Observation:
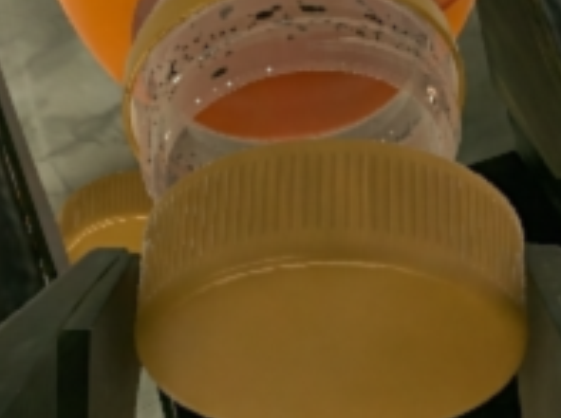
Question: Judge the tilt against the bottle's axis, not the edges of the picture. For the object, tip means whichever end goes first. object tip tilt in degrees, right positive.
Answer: 8
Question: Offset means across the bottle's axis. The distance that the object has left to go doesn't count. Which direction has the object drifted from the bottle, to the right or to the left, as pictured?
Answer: It has drifted to the right.
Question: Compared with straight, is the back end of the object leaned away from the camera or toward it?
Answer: Away from the camera
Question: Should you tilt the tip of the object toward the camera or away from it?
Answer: away
